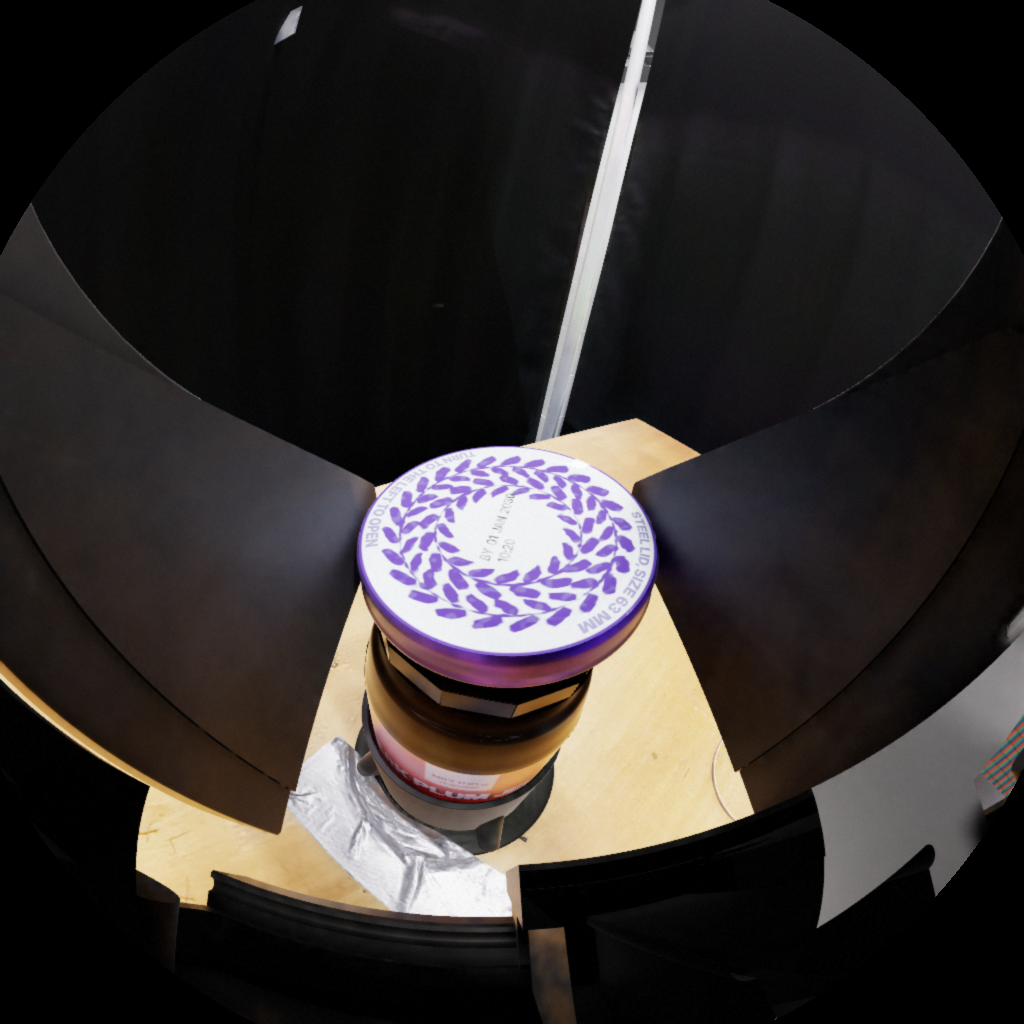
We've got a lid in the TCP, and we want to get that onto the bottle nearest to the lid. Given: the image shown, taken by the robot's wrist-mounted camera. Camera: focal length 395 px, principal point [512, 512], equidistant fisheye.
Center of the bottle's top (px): [496, 596]
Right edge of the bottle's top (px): [609, 622]
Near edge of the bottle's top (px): [469, 699]
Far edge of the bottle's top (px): [513, 526]
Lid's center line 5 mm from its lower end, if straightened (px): [511, 536]
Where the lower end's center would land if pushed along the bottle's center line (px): [496, 596]
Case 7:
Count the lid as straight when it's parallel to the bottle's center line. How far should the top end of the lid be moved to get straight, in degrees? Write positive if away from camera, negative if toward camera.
+6°
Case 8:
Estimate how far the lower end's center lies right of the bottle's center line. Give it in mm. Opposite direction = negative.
0
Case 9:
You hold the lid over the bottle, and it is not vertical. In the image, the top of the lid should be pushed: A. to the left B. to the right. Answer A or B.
B
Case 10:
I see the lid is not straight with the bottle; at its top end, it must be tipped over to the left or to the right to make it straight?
It must be tipped to the right.
